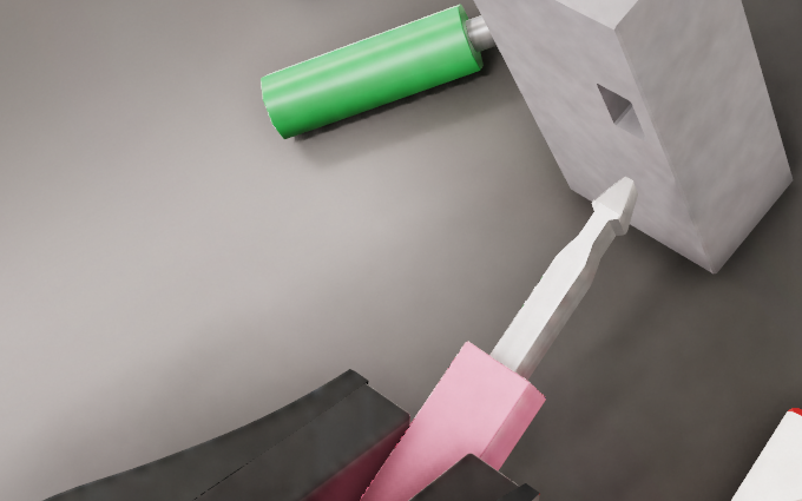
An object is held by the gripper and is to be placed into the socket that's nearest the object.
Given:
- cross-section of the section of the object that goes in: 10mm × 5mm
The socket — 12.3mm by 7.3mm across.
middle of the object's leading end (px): [632, 184]
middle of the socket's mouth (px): [622, 113]
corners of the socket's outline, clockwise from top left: [595, 82], [630, 101], [648, 143], [614, 124]
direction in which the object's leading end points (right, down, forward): [0.56, -0.83, 0.06]
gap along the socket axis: 9 mm
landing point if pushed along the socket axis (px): [668, 140]
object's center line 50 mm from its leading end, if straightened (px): [428, 426]

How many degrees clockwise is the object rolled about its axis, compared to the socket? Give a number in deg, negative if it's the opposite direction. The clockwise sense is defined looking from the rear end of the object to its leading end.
15

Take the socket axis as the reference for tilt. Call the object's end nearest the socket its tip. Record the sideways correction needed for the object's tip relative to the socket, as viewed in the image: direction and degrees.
Right, 6°

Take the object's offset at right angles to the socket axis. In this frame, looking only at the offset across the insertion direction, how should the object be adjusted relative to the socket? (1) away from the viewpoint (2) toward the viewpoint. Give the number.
1

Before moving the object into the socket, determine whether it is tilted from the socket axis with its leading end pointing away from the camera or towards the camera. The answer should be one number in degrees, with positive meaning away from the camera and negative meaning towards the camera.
-6

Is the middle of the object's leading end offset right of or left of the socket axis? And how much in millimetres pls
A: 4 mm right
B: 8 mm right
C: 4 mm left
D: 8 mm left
B

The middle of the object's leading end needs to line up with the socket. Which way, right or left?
left

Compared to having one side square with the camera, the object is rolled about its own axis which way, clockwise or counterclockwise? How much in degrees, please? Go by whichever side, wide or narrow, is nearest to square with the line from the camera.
counterclockwise, 14°
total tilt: 9°
